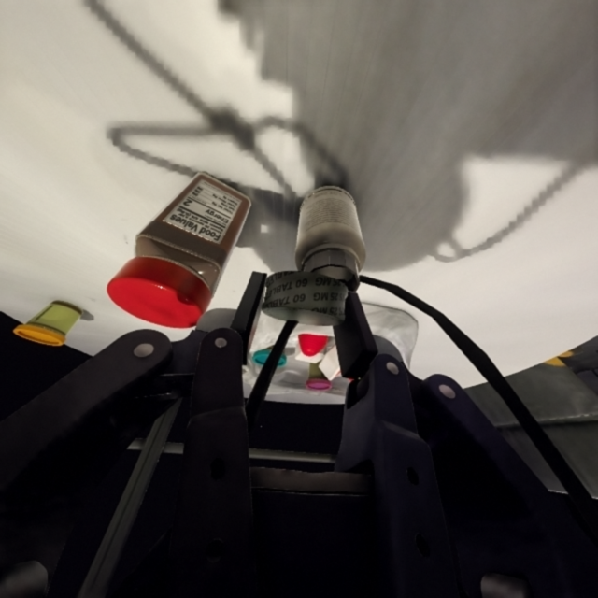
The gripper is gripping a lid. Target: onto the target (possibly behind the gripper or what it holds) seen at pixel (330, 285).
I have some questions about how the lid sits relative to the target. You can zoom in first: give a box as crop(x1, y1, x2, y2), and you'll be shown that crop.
crop(160, 140, 370, 350)
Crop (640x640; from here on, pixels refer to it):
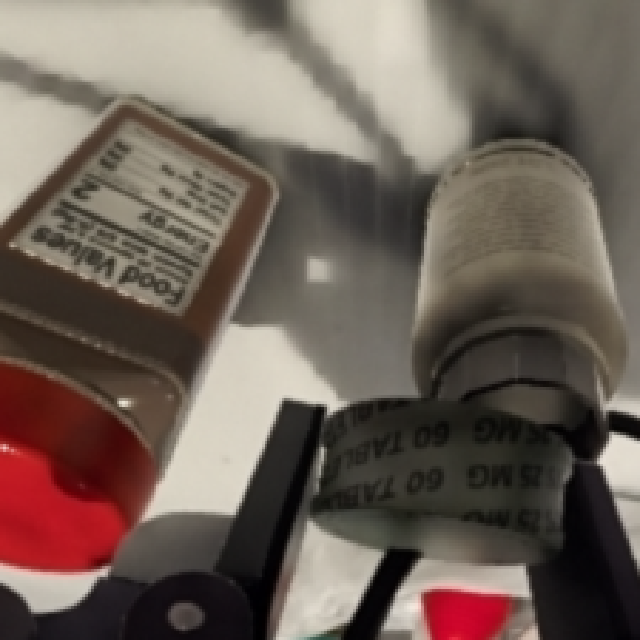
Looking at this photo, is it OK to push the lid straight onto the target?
Not yet. Swing the lid's rear end 7° to the right and 21° nearer to the camera, pivoting on its leading end. Move the lid 13.0 mm to the right and 15.8 mm further from the camera. Then slide it straight on.
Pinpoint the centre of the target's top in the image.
(520, 443)
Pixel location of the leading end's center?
(446, 450)
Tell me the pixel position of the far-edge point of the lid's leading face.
(457, 486)
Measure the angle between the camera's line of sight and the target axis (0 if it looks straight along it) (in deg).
48
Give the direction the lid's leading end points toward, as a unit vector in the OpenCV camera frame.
[0.14, -0.95, 0.27]
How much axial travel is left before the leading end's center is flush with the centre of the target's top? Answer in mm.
15.6 mm
